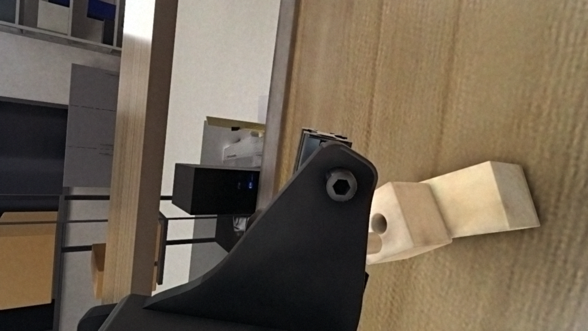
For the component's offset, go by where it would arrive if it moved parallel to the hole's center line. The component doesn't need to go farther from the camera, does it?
Yes, it does.

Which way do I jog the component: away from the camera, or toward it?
away

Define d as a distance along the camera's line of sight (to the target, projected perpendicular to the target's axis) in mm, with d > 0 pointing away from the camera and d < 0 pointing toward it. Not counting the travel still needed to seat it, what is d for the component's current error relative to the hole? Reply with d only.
-2.9

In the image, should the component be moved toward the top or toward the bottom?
Top

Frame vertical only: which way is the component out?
Toward the bottom

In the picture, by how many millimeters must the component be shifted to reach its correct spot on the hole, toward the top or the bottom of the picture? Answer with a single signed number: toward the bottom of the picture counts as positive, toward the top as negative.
-8.0 mm
